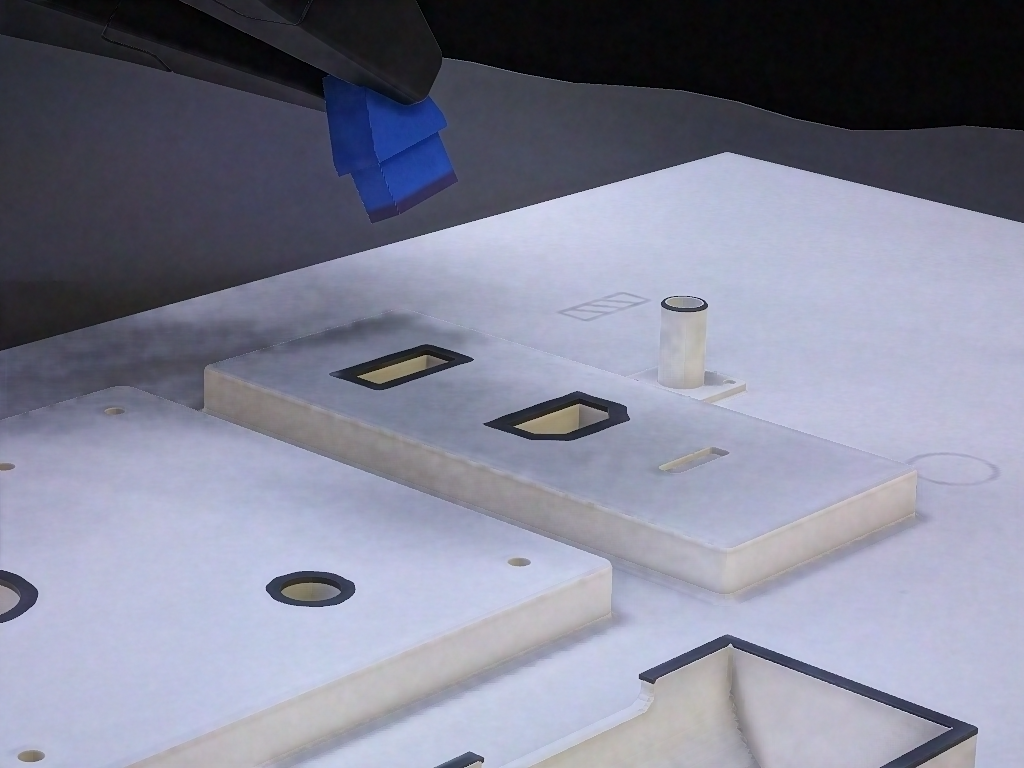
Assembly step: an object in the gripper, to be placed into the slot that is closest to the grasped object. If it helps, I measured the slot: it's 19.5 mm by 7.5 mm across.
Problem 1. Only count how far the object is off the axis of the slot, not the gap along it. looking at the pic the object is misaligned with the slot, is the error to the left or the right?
to the right
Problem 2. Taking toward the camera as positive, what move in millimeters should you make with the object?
4.5 mm
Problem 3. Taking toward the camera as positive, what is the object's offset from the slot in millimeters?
-4.5 mm
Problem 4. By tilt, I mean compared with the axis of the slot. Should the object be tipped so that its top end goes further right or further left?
right
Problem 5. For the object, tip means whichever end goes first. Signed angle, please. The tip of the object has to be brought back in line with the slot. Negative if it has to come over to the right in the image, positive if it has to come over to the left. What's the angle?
23°
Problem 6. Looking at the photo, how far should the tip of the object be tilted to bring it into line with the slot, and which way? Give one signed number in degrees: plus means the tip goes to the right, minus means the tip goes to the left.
-23°
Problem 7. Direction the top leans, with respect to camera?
Away from the camera.
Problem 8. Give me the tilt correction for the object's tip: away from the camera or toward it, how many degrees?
Away from the camera, 9°
